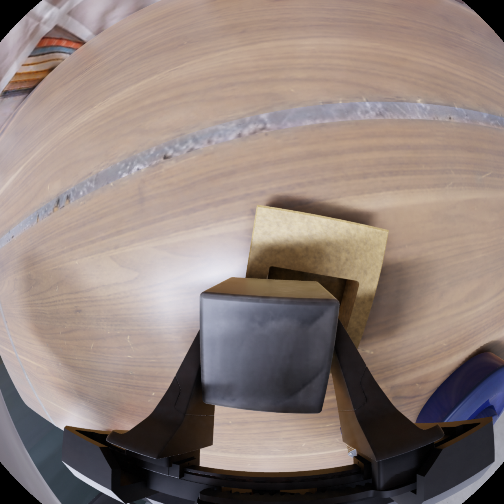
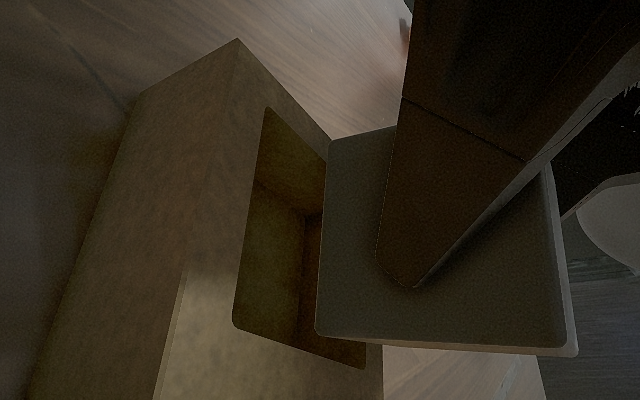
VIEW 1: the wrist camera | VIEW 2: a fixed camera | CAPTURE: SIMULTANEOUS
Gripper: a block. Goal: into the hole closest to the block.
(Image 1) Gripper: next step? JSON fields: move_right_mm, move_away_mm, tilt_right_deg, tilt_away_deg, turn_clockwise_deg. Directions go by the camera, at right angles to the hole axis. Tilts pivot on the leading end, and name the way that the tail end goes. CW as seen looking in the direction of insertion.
{"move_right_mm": 21.4, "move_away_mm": 0.3, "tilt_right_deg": -1, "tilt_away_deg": 6, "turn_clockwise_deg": 8}
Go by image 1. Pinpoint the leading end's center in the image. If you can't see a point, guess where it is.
(271, 322)
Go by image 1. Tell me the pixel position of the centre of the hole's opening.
(305, 317)
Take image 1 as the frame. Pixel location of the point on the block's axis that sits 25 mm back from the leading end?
(269, 337)
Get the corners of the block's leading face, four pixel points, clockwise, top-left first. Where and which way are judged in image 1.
(229, 276), (318, 281), (310, 362), (228, 356)
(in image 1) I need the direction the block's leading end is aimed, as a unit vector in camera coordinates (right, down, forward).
[0.13, -0.01, 0.99]
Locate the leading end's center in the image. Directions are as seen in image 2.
(364, 252)
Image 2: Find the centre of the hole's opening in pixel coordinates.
(318, 244)
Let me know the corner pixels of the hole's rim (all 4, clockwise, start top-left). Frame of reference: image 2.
(265, 102), (365, 201), (365, 371), (229, 326)
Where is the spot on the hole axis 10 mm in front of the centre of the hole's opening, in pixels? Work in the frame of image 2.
(350, 237)
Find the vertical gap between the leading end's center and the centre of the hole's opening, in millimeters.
4
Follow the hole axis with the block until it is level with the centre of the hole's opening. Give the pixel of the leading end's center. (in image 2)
(354, 254)
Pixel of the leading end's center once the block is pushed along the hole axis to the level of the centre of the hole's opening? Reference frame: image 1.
(271, 319)
